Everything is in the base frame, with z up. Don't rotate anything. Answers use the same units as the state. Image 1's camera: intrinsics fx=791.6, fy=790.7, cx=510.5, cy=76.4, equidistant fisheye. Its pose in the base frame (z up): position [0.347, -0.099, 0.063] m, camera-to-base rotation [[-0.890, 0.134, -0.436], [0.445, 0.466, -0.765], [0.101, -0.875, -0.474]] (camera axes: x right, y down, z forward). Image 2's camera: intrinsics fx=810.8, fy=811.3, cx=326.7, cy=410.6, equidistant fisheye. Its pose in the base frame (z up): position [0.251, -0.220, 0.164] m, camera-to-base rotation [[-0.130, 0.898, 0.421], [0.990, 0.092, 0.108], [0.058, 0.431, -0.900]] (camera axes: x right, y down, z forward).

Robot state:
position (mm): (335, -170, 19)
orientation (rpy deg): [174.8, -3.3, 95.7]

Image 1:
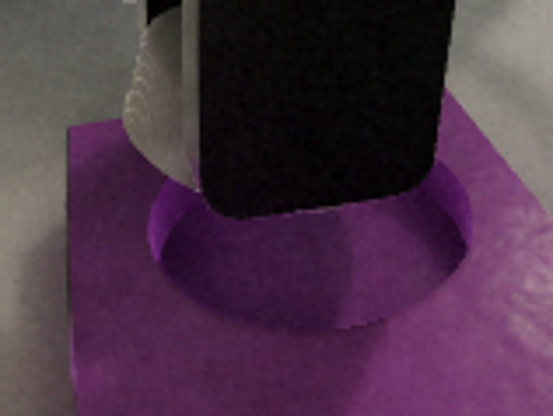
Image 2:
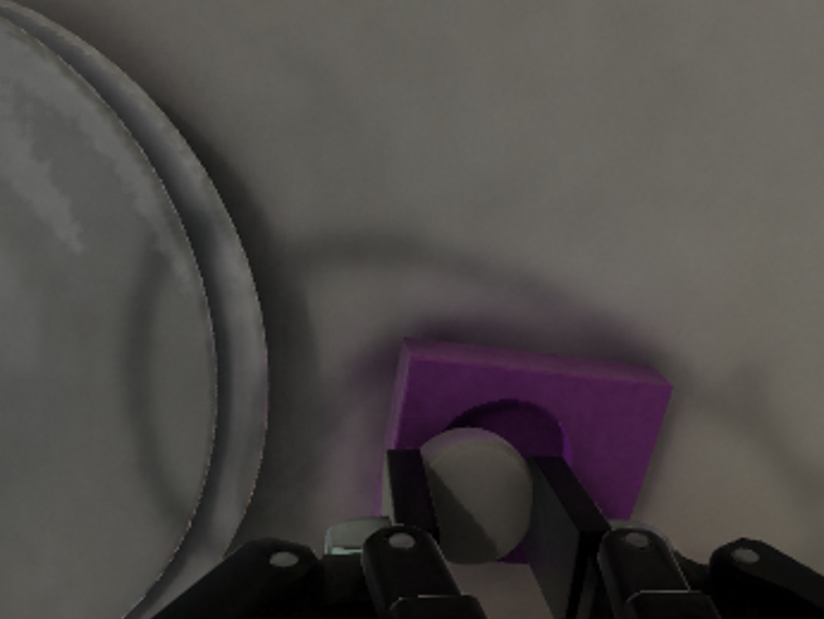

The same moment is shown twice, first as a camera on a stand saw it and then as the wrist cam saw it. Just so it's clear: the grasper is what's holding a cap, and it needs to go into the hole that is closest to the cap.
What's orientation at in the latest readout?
[174.8, -3.3, 95.7]

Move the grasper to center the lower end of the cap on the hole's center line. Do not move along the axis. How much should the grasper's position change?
(-4, 8, 0)

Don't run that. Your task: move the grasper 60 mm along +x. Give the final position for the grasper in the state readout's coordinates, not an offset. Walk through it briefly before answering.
Now at (335, -170, 19)
Move by (60, 0, 0)
x: 335 + 60 = 395
y: -170 + 0 = -170
z: 19 + 0 = 19
Answer: (395, -170, 19)
